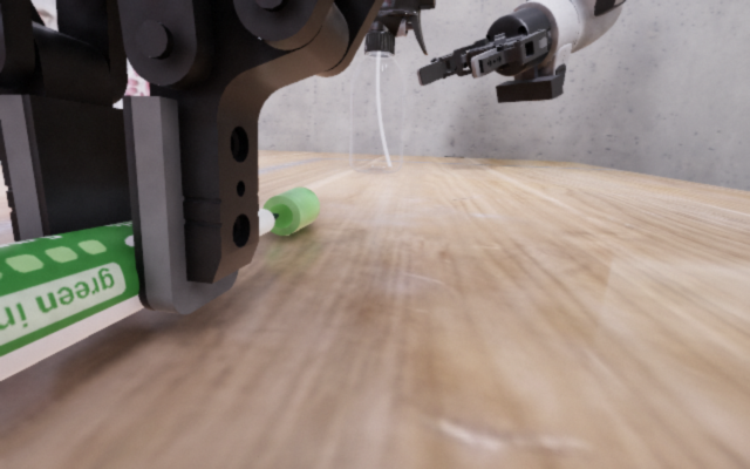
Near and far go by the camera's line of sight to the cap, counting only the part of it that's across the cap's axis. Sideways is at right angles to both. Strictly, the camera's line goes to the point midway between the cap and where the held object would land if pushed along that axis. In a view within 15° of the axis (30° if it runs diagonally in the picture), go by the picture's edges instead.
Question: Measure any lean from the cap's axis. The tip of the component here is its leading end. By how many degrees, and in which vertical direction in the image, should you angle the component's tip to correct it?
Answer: 3° up
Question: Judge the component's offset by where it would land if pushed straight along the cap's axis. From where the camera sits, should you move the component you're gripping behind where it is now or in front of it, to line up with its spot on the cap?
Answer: Behind
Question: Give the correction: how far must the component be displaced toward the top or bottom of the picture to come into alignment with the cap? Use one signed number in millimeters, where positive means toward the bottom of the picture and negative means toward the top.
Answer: +1 mm
